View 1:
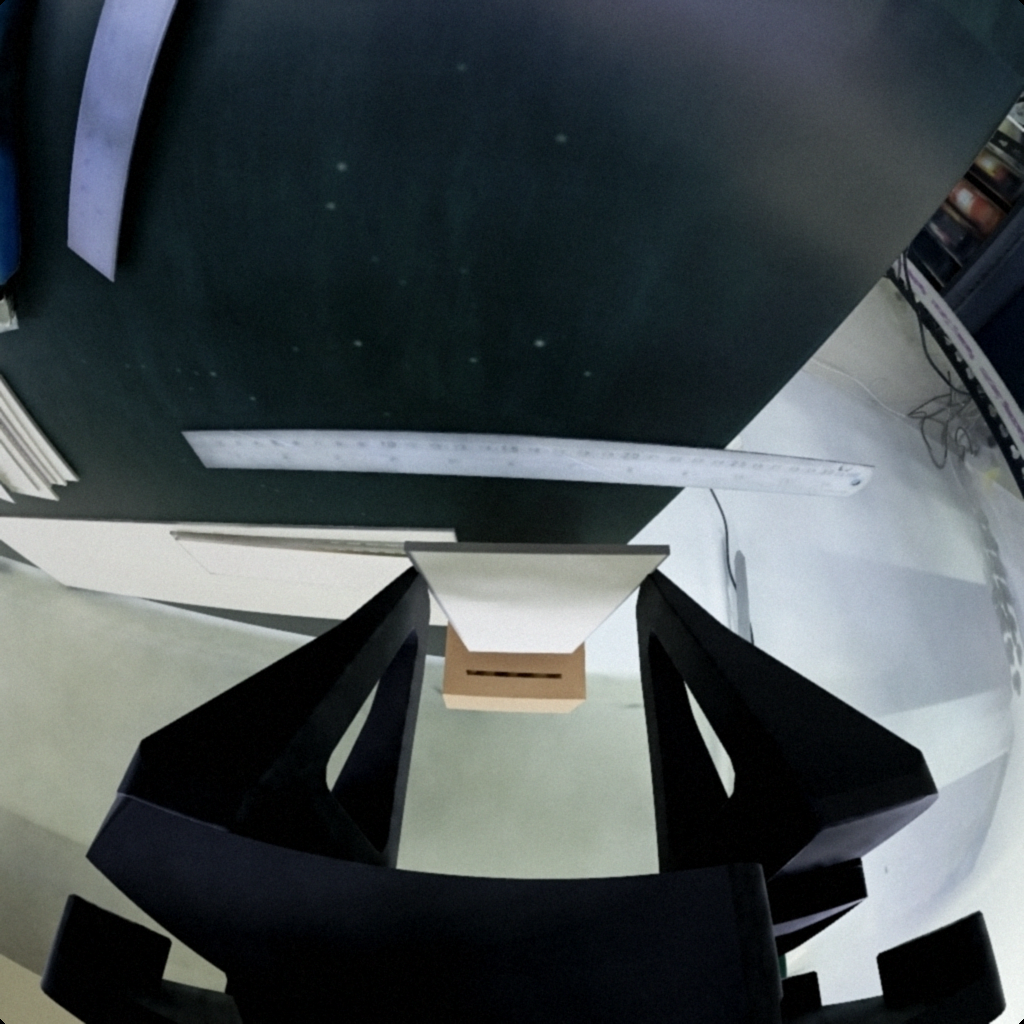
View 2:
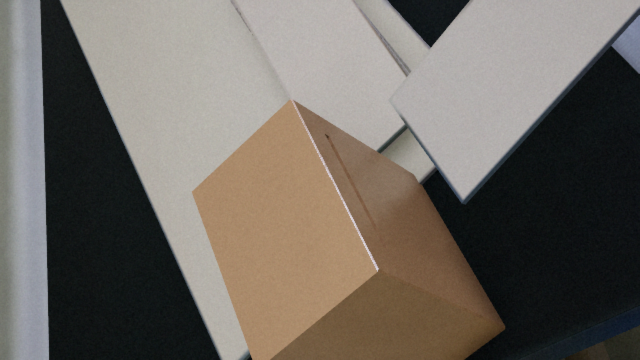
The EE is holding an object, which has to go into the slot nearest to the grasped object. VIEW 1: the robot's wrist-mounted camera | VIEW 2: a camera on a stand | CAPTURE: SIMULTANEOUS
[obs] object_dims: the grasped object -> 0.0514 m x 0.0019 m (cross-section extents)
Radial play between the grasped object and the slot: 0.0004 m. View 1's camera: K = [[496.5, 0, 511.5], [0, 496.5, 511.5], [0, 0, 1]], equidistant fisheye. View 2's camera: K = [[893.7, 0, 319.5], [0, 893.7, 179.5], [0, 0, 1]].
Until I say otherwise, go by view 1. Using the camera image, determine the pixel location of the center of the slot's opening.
x=514, y=674

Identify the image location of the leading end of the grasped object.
x=520, y=650

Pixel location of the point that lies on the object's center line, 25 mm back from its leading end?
x=521, y=644

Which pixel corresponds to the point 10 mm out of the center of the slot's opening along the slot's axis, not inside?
x=515, y=670

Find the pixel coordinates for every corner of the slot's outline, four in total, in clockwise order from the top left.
x=466, y=669, x=561, y=673, x=561, y=678, x=466, y=674

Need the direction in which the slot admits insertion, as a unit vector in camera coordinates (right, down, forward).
[-0.08, 0.51, 0.85]

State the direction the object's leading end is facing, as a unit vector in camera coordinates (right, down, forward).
[0.00, 0.39, 0.92]

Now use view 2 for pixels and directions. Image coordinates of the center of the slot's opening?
x=355, y=188

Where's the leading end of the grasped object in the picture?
x=423, y=150

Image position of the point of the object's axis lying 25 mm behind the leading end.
x=474, y=92

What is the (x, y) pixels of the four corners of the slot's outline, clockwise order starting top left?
x=324, y=133, x=329, y=136, x=388, y=249, x=383, y=247

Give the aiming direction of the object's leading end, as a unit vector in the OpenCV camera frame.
[-0.59, 0.72, 0.38]

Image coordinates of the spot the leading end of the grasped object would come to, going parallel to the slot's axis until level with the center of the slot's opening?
x=368, y=197

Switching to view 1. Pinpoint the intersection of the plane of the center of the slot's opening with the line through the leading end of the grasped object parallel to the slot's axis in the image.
x=516, y=662

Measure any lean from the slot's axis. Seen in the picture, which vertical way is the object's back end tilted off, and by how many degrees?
Down, 8°

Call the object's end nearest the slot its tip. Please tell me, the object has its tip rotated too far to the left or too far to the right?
Too far to the right.

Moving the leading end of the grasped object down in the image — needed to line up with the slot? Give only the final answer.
yes

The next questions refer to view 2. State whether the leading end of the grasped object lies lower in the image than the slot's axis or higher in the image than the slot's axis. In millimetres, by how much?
5 mm lower

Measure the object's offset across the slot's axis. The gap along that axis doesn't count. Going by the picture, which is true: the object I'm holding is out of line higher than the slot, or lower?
lower

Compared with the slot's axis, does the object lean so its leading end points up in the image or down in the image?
down

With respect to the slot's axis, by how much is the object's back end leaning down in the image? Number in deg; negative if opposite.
-8
